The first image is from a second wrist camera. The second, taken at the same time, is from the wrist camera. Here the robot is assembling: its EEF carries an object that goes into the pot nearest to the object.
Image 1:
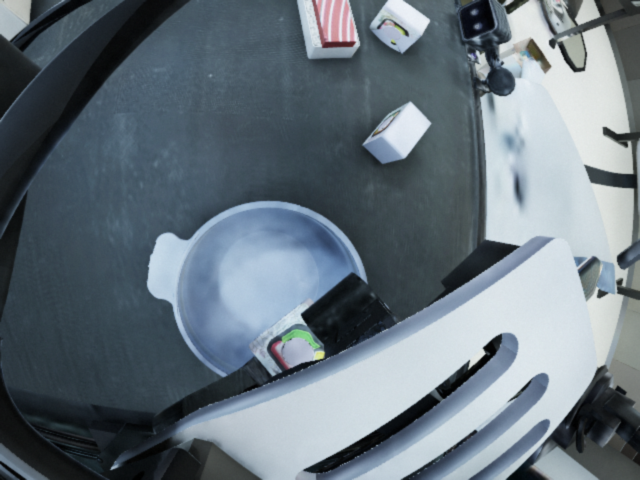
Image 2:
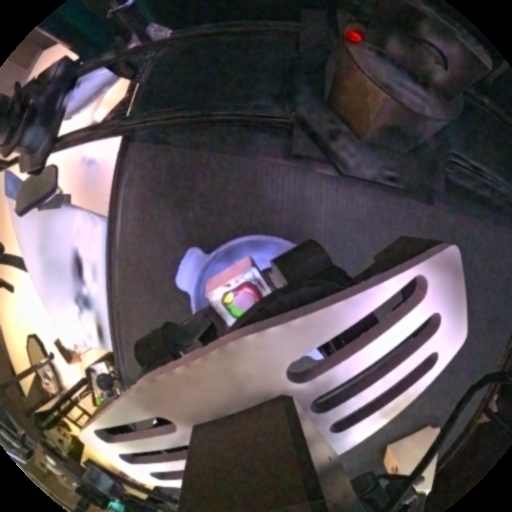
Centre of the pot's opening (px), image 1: (271, 305)
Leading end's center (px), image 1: (303, 341)
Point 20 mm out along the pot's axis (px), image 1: (273, 318)
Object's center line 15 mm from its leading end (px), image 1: (299, 348)
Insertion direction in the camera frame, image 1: [-0.20, -0.13, 0.97]
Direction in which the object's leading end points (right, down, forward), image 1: [0.07, 0.08, 0.99]
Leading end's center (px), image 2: (240, 286)
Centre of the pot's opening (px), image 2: (259, 308)
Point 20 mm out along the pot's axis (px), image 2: (258, 317)
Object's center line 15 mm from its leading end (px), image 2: (242, 296)
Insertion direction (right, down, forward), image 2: [0.08, -0.09, 0.99]
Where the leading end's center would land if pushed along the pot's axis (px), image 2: (242, 283)
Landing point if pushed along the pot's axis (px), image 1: (300, 333)
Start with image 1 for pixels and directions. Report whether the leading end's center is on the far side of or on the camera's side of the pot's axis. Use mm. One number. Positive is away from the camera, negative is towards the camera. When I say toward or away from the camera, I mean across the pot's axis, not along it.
22.1
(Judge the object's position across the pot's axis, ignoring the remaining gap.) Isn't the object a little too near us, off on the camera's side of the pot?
No
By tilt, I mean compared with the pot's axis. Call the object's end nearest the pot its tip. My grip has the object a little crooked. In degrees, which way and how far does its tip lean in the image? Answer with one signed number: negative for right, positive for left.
-13°
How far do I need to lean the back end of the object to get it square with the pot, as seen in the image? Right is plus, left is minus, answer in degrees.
13°
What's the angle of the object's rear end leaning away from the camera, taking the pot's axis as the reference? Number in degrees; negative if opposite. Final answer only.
-16
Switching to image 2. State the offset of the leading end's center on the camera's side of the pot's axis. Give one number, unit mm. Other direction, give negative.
15.5
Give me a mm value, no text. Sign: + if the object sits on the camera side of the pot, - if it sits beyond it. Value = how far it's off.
15.5
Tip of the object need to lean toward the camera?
No
